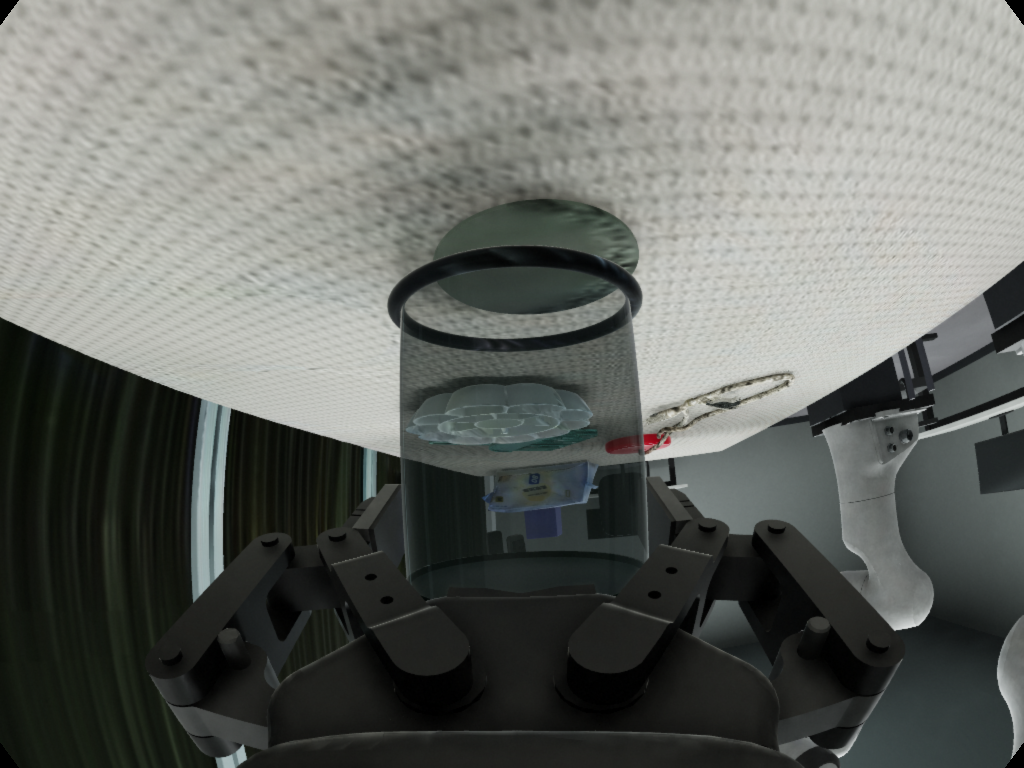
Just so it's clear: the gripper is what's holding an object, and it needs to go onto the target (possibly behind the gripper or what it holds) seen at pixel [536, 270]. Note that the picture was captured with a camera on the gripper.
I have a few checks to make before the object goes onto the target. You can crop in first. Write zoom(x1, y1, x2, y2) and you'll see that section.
zoom(200, 20, 780, 600)
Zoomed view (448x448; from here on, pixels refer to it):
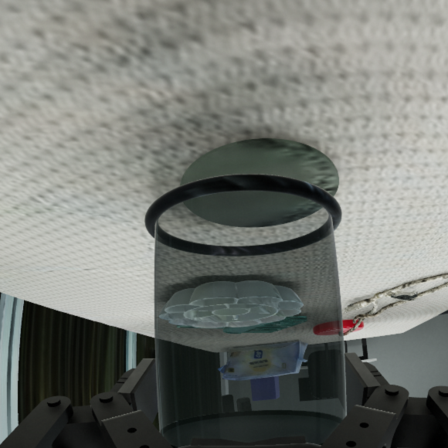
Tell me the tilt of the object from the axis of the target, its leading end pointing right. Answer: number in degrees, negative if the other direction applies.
1
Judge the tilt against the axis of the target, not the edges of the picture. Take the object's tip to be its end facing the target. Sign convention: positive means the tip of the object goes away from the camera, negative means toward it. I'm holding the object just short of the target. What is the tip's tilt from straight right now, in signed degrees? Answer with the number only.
-5
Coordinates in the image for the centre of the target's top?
[260, 193]
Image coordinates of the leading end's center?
[242, 218]
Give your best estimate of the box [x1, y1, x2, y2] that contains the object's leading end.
[146, 170, 336, 247]
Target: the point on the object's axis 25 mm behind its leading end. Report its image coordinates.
[245, 270]
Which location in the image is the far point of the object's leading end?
[246, 247]
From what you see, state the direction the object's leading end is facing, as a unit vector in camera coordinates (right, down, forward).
[-0.04, -0.98, 0.20]
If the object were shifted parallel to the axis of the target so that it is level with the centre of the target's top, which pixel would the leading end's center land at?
[241, 194]
